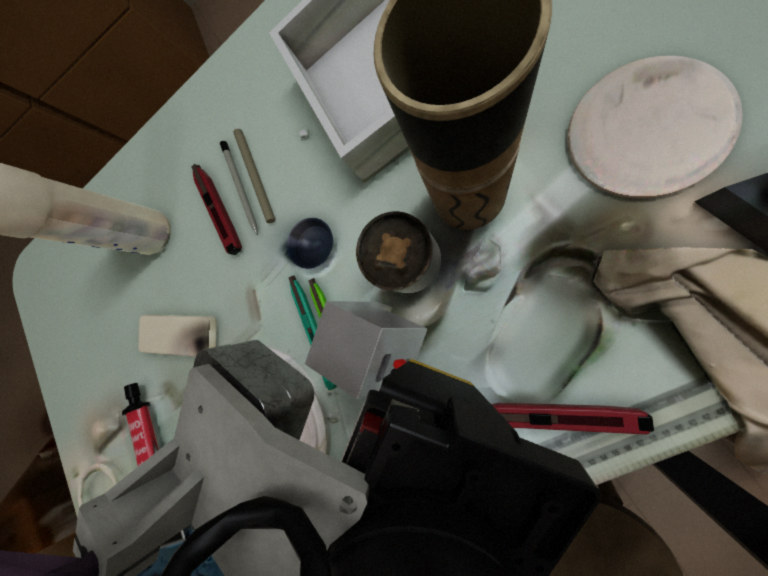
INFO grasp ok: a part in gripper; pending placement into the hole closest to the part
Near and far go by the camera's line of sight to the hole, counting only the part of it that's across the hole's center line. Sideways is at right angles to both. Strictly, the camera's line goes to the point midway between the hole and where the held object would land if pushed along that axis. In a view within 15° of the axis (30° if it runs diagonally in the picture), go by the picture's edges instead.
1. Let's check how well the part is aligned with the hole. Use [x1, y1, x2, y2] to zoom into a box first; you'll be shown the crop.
[340, 320, 440, 420]
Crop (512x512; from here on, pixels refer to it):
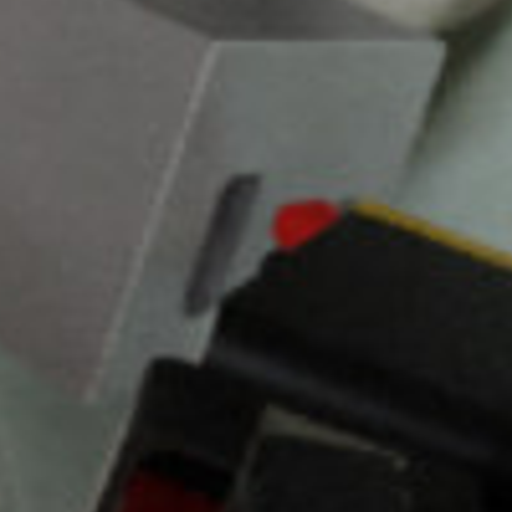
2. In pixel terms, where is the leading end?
(274, 256)
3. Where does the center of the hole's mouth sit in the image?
(220, 246)
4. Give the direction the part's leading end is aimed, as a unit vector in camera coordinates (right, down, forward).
[-0.62, -0.40, 0.67]
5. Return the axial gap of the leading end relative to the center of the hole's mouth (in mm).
6.7
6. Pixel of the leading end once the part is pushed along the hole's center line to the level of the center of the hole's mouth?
(234, 233)
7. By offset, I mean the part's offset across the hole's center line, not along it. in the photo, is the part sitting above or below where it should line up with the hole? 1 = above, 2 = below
1
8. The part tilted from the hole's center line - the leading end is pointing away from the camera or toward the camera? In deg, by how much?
10° away
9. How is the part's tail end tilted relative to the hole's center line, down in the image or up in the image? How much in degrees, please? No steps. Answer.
11° down
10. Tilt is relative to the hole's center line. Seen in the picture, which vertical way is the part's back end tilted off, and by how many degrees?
Down, 11°
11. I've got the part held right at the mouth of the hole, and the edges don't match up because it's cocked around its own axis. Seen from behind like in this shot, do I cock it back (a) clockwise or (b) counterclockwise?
a
